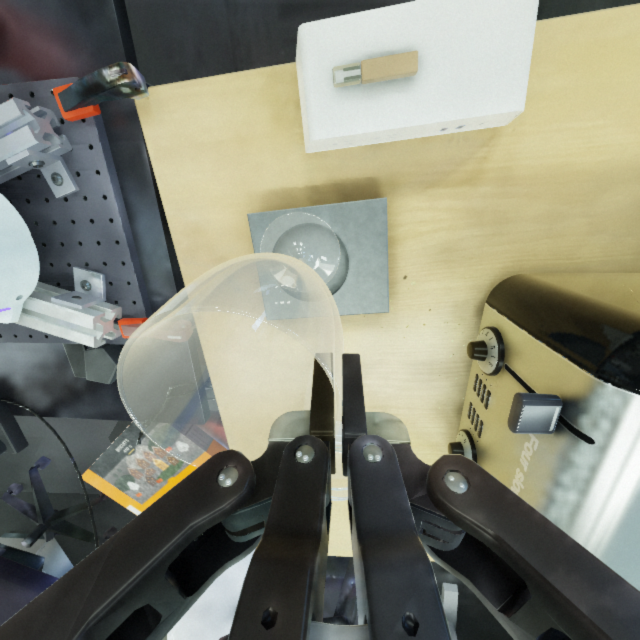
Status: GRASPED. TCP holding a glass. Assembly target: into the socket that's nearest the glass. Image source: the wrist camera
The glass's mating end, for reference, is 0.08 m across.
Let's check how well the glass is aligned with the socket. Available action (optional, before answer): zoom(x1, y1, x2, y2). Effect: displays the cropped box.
zoom(60, 150, 410, 500)
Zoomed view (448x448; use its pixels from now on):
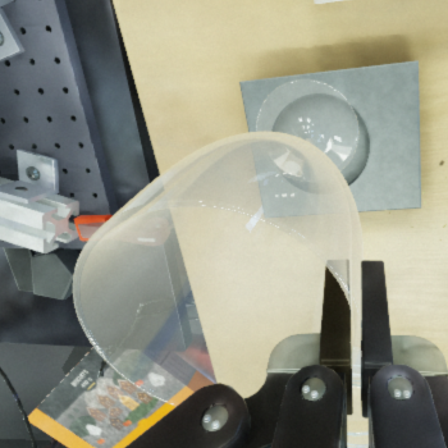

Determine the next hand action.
Swing the glass's tail end 2° left and 6° toward the top of the picture, pivoting on its leading end. Move the glass 7 mm right and 12 mm toward the bottom of the picture. Then slide it straight in.
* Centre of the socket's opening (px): [319, 146]
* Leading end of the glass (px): [307, 133]
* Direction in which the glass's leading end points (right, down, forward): [0.06, -0.47, 0.88]
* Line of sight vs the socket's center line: 13°

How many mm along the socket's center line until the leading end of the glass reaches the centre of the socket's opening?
Can't tell exactly from nearly end-on: about 0 to 22 mm. A side view would help.
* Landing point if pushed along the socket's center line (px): [310, 130]
